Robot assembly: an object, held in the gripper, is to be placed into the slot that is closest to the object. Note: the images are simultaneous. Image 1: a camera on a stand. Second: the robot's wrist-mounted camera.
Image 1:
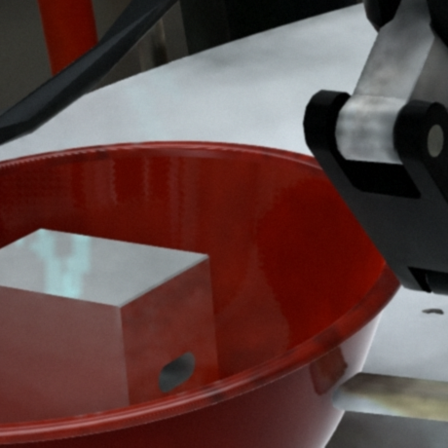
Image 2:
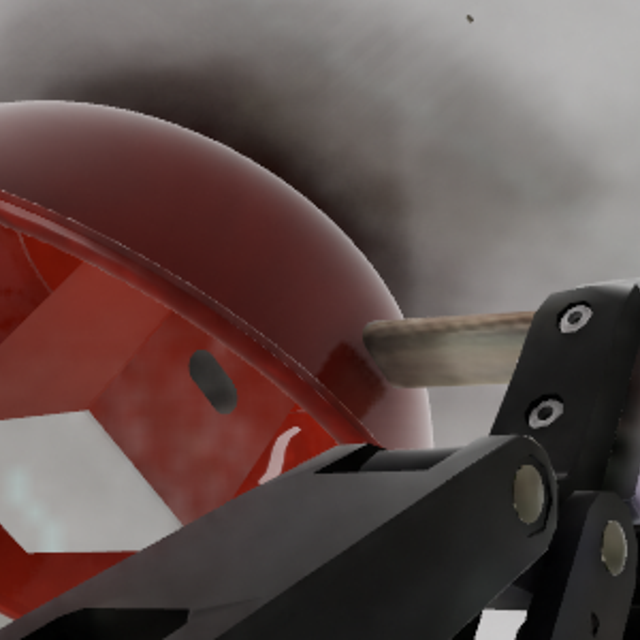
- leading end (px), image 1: x=345, y=390
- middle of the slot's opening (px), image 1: x=176, y=372
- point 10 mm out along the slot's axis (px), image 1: x=212, y=379
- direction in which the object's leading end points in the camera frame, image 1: [-0.84, -0.04, 0.54]
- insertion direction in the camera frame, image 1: [-0.85, -0.12, 0.52]
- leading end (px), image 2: x=381, y=355
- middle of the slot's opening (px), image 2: x=213, y=382
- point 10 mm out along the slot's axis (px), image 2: x=251, y=377
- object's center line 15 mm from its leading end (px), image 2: x=449, y=352
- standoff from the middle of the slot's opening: 44.5 mm
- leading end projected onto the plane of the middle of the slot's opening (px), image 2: x=200, y=378
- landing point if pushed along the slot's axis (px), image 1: x=183, y=360

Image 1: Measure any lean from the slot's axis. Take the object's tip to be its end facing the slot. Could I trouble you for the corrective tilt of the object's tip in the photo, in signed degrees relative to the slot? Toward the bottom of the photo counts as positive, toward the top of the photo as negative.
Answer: -4.0°

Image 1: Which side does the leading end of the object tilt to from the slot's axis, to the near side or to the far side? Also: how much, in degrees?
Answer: 2.4 deg to the far side

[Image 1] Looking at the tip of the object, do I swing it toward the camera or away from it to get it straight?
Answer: Toward

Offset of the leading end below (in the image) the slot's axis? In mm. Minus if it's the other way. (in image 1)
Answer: -3.1

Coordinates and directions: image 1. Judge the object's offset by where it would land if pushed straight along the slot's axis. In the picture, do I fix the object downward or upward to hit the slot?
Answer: Fix it downward in the picture.

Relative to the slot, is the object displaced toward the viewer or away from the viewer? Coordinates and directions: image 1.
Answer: Away from the viewer
